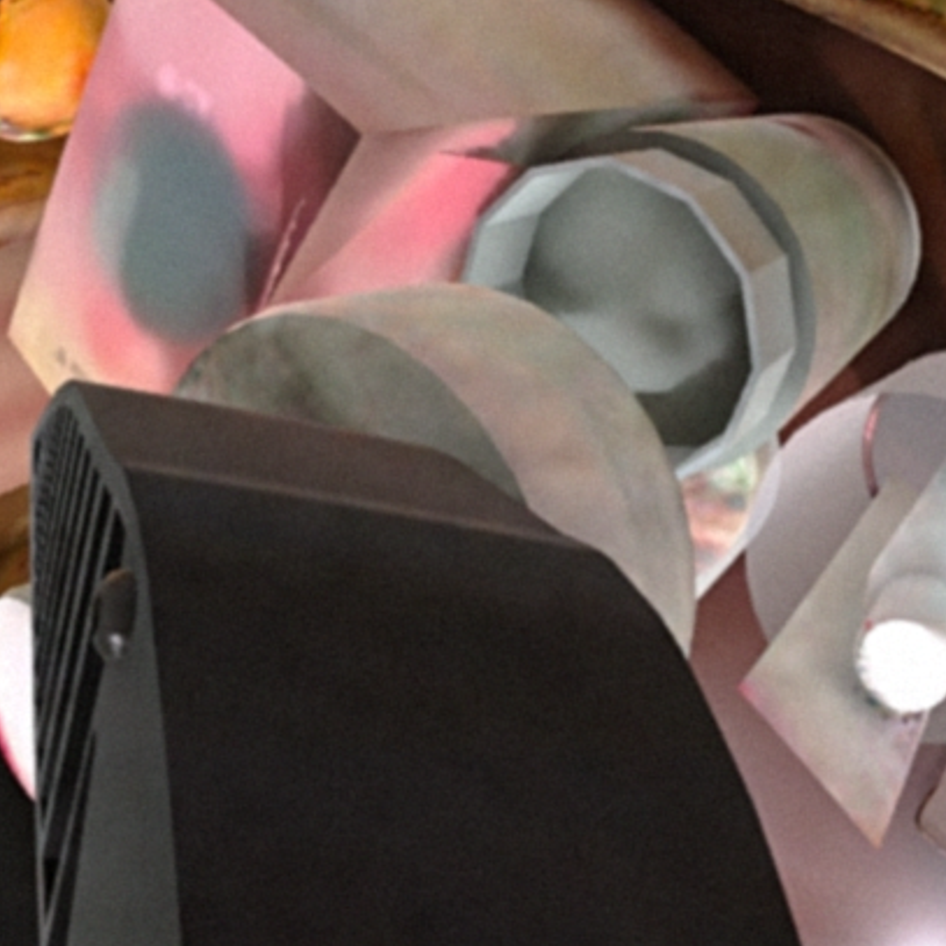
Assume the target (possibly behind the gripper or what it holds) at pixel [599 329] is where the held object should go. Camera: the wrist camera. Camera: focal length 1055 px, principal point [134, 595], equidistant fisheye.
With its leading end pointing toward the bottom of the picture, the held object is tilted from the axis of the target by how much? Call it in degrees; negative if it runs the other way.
8
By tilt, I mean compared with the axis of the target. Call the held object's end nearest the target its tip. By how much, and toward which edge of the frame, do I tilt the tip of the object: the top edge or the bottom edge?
8° toward the top edge
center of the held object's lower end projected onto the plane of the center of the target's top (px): [662, 413]
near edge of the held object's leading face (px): [666, 450]
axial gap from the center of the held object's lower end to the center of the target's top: 60.6 mm
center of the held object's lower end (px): [453, 554]
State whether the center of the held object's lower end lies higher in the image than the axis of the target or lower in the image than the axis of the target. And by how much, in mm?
lower, 16.2 mm
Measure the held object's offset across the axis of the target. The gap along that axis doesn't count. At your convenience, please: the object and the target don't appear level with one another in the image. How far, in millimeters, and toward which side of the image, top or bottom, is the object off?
Toward the bottom, 16.2 mm
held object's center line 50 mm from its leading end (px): [85, 694]
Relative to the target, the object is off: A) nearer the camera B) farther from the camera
A
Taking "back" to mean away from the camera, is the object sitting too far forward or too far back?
too far forward
